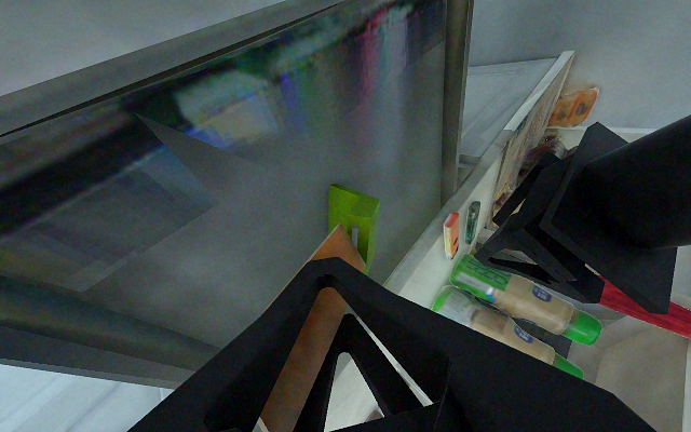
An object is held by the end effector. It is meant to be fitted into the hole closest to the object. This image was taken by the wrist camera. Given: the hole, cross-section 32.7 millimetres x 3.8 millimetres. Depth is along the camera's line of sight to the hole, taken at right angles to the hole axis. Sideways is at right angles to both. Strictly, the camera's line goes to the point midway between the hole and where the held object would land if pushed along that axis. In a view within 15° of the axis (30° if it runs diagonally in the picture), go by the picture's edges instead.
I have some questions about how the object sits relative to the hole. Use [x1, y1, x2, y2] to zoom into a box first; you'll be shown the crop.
[250, 170, 450, 370]
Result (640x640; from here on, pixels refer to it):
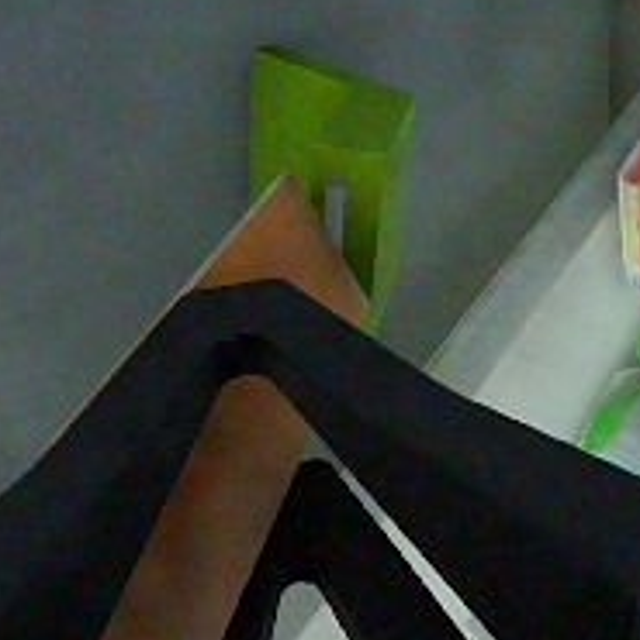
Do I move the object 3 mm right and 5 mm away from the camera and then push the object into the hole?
No. Turn the object 34 deg clockwise, as seen from its back end. Then make that move, and slide it straight in.
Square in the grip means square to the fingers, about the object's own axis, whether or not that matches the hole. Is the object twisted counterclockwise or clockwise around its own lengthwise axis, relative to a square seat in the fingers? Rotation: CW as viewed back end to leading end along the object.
Counterclockwise
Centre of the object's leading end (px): [325, 240]
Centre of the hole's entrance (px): [331, 256]
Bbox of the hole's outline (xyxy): [319, 185, 344, 321]
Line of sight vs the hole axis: 38 deg
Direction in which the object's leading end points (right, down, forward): [0.34, -0.39, 0.85]
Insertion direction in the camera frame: [0.31, -0.41, 0.86]
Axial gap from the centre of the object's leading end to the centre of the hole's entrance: 2 mm
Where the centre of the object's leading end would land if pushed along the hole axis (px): [328, 234]
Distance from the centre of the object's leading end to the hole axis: 5 mm
